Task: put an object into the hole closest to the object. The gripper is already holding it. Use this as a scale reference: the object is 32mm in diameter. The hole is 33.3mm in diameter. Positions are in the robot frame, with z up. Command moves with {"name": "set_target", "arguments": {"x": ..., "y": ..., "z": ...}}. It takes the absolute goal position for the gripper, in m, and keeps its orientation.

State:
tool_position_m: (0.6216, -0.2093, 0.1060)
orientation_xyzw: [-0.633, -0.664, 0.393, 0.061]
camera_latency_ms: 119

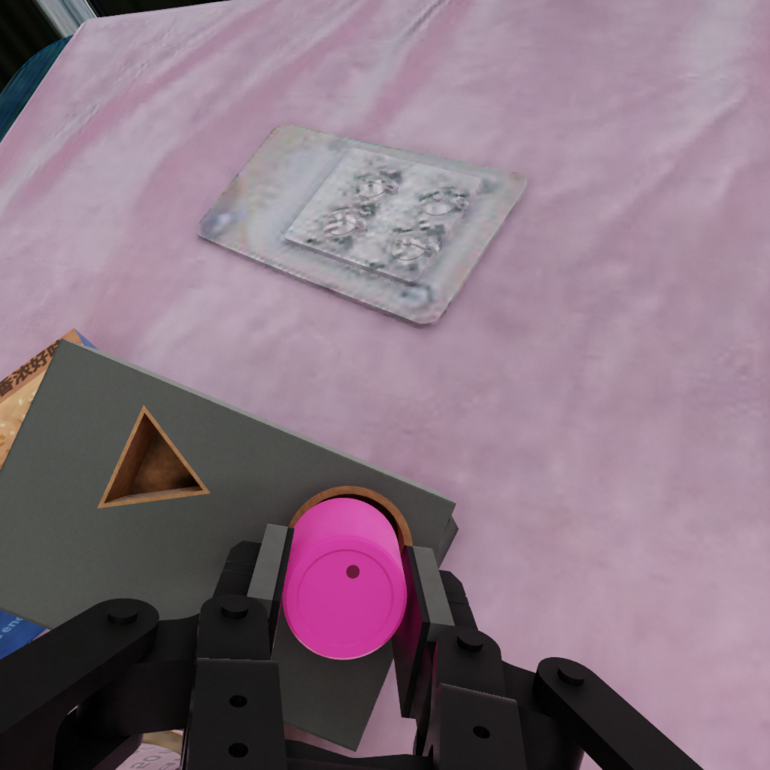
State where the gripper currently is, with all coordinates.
(0.6216, -0.2093, 0.1060)
